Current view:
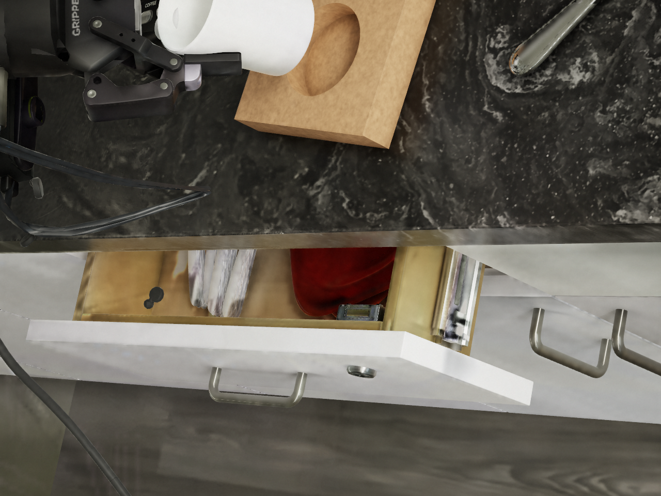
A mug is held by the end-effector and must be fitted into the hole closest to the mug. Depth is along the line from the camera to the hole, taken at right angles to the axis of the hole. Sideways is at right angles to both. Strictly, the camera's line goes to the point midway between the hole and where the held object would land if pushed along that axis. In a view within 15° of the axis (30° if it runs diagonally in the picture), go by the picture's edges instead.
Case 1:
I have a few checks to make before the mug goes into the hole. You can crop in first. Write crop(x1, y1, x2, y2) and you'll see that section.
crop(180, 0, 420, 240)
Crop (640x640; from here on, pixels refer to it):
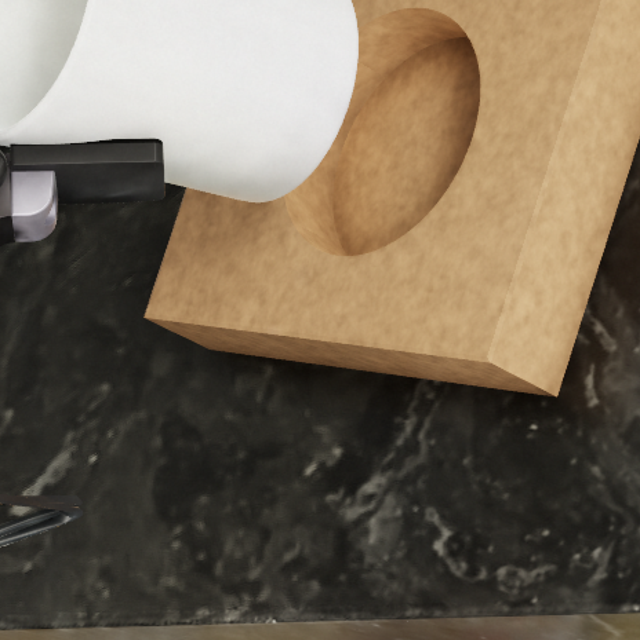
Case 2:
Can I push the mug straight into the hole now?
Not yet. Tilt the mug's back end 10° up in the image and 5° closer to the camera, pivoting on its leading end. Then push it straight in.
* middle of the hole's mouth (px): (379, 131)
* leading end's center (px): (287, 84)
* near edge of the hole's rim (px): (456, 174)
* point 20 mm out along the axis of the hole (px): (328, 103)
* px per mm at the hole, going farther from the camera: 2.4
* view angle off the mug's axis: 57°
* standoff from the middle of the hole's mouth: 36 mm
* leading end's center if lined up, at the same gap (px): (288, 80)
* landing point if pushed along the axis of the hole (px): (378, 135)
